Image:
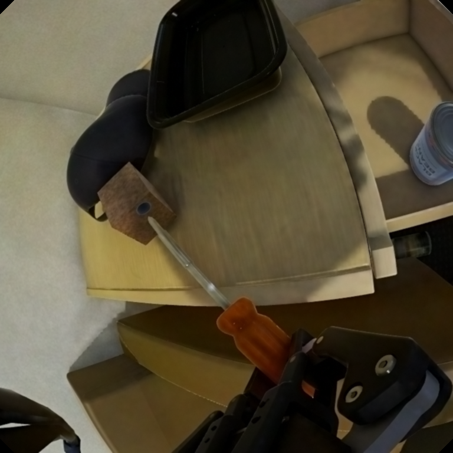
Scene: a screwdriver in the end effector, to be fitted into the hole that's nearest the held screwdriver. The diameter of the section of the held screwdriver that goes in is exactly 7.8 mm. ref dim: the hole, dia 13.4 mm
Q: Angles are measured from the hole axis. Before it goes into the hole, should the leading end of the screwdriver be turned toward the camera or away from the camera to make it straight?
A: away
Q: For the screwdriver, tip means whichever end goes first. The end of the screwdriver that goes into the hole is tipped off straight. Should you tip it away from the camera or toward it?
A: away
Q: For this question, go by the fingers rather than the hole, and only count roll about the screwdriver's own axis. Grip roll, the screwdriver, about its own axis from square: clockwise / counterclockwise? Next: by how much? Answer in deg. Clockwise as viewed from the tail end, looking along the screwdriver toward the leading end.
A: Can't tell exactly from this view: somewhere between 31 deg clockwise and 10 deg counterclockwise. A closer look or another angle would help.
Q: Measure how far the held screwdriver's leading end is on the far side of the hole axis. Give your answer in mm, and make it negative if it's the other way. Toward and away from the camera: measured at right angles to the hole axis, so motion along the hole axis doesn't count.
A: -5.2
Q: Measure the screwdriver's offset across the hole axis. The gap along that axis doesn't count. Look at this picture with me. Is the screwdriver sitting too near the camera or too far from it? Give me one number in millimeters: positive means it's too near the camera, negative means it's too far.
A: +5.2 mm
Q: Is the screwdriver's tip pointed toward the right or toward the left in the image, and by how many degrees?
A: Toward the left, 5°
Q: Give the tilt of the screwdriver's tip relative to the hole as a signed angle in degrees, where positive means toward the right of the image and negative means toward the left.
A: -5°
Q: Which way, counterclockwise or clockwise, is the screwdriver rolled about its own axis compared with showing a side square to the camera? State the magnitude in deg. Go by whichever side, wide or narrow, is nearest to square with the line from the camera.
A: Can't tell exactly from this view: probably between 18 deg counterclockwise and 59 deg counterclockwise. A closer look or another angle would help.
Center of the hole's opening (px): x=143, y=208
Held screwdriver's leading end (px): x=148, y=216
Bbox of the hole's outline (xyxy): [137, 202, 150, 214]
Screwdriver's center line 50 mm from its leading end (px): x=183, y=258
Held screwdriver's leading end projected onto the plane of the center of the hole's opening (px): x=141, y=205
